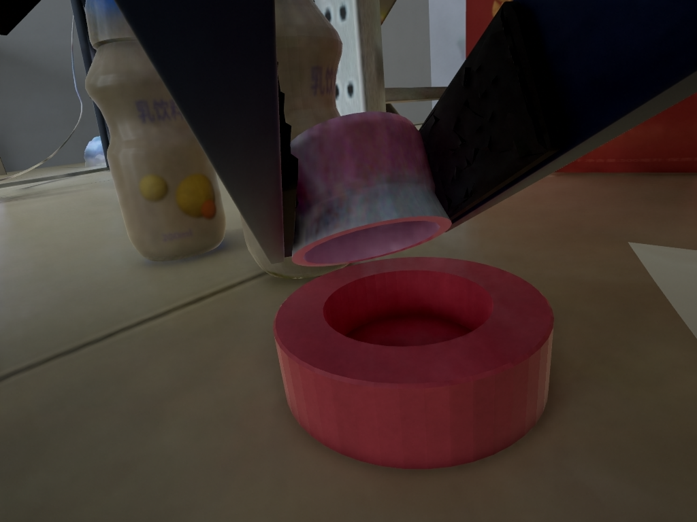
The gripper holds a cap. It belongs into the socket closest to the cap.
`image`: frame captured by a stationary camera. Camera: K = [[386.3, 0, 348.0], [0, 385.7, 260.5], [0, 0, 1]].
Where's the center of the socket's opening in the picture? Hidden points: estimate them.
(405, 300)
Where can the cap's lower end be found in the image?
(371, 244)
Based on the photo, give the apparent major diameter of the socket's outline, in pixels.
170
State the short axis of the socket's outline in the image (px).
76
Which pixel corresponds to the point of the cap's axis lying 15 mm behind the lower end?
(357, 187)
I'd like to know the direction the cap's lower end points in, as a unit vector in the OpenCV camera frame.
[0.21, 0.96, -0.18]
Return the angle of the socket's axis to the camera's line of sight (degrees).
64.0
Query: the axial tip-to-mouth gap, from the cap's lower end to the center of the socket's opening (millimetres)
15.4
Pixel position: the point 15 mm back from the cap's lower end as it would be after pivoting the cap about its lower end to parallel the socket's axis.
(365, 182)
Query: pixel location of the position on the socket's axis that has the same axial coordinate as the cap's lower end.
(401, 242)
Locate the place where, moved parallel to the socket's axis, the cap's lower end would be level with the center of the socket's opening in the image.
(376, 302)
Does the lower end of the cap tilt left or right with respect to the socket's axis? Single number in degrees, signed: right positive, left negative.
8.8
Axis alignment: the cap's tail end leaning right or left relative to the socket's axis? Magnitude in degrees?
8.8° left
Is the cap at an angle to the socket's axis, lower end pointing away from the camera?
no
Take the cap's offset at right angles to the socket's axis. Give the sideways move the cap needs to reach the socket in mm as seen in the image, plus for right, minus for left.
+7.2 mm
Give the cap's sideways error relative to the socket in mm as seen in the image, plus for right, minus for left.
-7.2 mm
